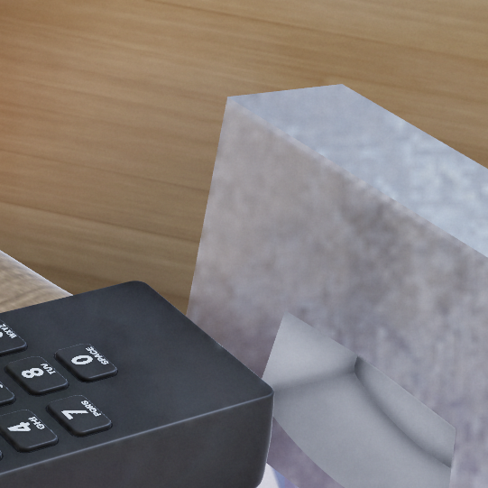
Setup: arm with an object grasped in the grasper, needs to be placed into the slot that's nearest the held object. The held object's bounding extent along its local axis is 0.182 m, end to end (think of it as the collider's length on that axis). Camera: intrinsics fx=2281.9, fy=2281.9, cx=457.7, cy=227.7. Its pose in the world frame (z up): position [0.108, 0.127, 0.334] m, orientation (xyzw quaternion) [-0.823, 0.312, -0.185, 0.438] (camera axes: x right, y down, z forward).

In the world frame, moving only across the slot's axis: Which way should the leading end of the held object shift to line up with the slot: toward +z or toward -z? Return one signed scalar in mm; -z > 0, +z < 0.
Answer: -1.4
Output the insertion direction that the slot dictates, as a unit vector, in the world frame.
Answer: [0.97, 0.00, -0.25]
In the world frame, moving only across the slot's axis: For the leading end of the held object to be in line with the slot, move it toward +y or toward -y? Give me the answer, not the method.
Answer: -y
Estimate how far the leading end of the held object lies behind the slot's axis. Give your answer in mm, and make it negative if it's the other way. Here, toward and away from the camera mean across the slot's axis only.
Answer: 18.7
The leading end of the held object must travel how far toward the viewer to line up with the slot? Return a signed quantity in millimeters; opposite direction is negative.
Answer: 18.7
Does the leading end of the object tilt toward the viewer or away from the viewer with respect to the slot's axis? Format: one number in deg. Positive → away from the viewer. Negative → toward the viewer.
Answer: -7
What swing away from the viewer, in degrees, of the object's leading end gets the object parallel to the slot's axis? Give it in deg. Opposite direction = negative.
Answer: 7
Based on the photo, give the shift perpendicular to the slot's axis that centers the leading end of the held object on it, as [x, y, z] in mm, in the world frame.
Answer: [0.4, -22.3, 1.4]
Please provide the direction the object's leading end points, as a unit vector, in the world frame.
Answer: [0.99, -0.07, -0.15]
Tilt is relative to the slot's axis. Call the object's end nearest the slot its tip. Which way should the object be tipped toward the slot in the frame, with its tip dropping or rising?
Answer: dropping
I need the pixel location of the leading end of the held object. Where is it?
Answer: (206, 386)
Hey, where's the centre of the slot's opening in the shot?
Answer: (354, 424)
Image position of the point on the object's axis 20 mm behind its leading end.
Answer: (106, 413)
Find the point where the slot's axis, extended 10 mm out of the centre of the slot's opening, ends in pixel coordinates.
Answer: (310, 435)
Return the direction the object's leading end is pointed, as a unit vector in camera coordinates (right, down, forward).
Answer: [0.77, -0.19, 0.61]
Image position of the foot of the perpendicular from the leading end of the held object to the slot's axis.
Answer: (290, 440)
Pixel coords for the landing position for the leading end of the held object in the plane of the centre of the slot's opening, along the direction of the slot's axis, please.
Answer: (271, 371)
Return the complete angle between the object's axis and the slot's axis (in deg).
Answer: 7°
